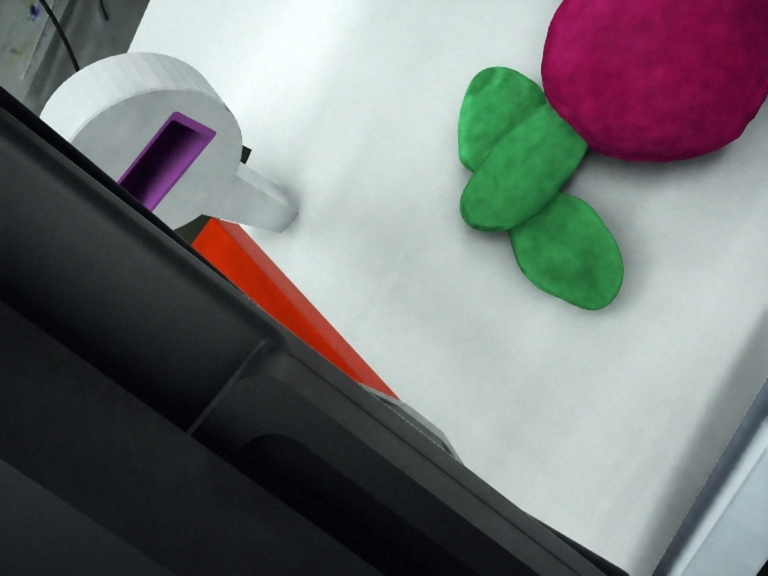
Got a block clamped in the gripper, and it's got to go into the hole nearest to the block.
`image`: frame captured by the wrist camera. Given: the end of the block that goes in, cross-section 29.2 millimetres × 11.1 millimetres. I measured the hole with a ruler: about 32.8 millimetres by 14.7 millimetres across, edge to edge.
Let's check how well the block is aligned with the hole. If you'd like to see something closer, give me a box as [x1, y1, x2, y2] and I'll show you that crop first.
[0, 50, 290, 340]
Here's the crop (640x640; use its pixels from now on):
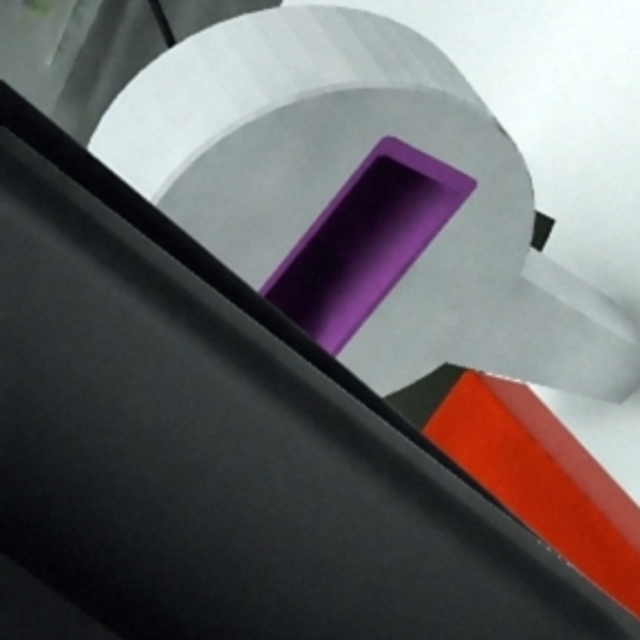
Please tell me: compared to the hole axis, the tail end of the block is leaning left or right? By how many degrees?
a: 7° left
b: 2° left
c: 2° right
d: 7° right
d
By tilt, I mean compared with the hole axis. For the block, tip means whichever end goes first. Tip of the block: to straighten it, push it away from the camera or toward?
Away
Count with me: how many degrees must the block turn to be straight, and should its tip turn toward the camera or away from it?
2 degrees, away from the camera.
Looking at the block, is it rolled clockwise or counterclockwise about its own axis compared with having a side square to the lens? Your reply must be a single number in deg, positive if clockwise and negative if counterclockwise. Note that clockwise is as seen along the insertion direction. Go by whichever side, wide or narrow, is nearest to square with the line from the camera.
-27
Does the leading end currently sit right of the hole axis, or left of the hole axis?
left
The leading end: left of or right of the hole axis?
left
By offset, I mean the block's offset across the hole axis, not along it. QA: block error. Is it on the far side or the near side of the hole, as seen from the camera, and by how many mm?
Near side, 3.7 mm
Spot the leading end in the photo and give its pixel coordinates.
[426, 468]
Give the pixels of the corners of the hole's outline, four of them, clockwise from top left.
[379, 151], [462, 193], [318, 368], [228, 340]
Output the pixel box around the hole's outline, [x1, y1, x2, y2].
[228, 151, 462, 368]
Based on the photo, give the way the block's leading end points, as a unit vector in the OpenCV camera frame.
[-0.66, -0.66, 0.36]
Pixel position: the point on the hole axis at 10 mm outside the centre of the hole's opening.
[378, 314]
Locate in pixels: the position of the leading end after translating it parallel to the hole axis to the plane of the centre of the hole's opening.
[300, 267]
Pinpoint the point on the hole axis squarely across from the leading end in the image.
[474, 462]
